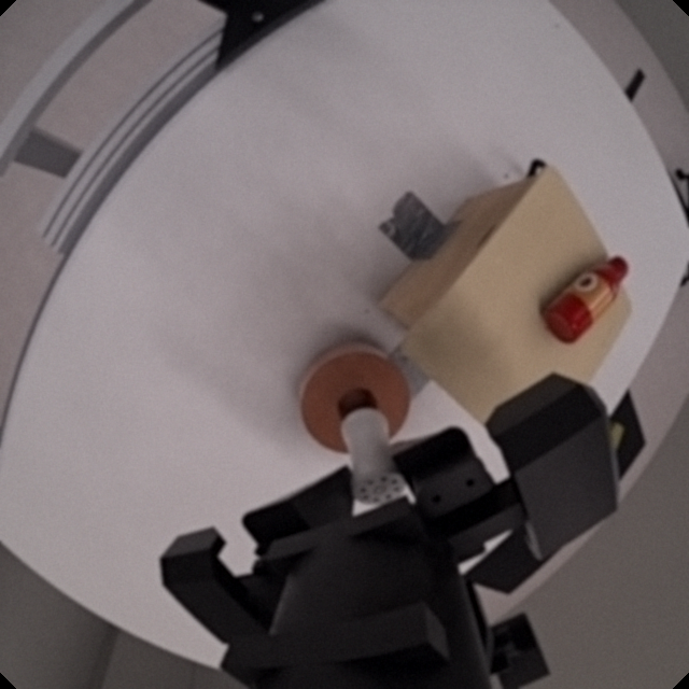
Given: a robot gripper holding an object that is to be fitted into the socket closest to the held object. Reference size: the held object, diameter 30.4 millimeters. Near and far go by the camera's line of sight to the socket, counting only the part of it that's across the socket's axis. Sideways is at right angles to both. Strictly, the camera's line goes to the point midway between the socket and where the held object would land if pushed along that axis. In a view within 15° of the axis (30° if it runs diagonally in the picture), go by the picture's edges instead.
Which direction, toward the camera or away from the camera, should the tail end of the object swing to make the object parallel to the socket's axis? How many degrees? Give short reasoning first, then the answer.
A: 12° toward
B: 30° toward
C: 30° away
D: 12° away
Leading end at [364, 425]
50 mm back along its center line: [378, 482]
If it were straight, that would be at [383, 466]
The difference has a component of 14.1 px away from the camera
At about 1.4 px/mm, that's 14.1 / 1.4 = 10.1 mm
Its tail end leans asin(10.1 / 50) = 12° that way, so its leading end points toward the camera
So: A
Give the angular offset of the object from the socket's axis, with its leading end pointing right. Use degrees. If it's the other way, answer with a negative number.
7
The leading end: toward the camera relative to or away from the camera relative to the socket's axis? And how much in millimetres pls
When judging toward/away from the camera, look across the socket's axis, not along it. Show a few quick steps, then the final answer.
Leading end at [364, 425], socket at [357, 407]
Gap along the axis ≈ 35.3 mm
Pushed straight in, it lands at [354, 404]
Its miss has a component of 3.2 px toward the camera
Scale that way ≈ 1.17 px/mm
Offset = 3.2 / 1.17 = 2.7 mm
So: 2.7 mm toward
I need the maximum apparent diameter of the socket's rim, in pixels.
41
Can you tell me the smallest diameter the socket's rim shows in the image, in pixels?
37
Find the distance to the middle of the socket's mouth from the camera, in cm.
25.3 cm
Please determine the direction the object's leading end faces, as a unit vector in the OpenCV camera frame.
[-0.11, -0.45, 0.89]
